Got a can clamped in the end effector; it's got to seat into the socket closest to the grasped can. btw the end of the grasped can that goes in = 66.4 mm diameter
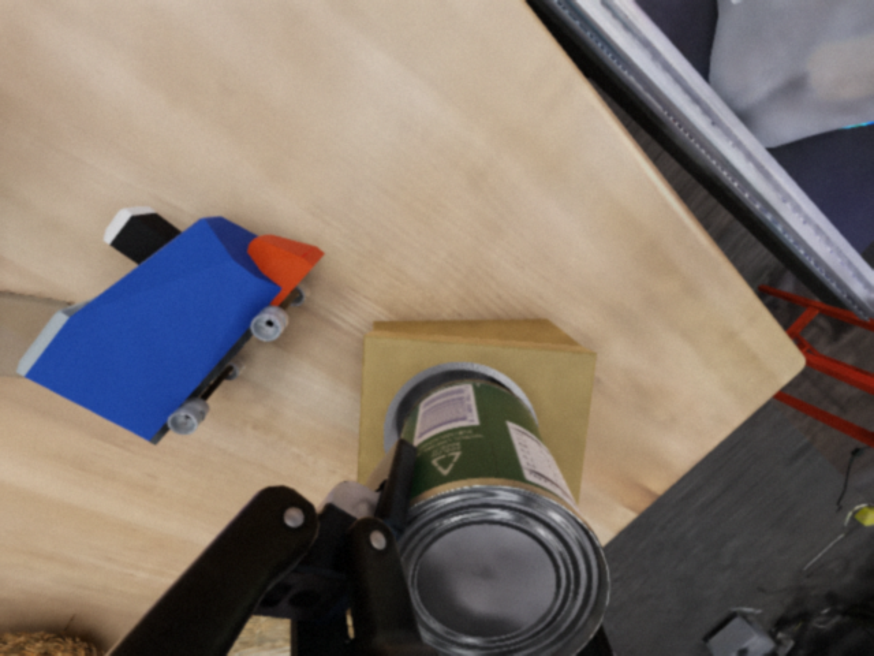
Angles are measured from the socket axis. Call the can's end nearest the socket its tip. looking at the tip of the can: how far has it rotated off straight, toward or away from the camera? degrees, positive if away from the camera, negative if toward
-6°

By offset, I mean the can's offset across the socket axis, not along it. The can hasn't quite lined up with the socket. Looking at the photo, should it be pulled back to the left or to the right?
It should be pulled back to the left.

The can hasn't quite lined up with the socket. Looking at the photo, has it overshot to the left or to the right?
It has overshot to the right.
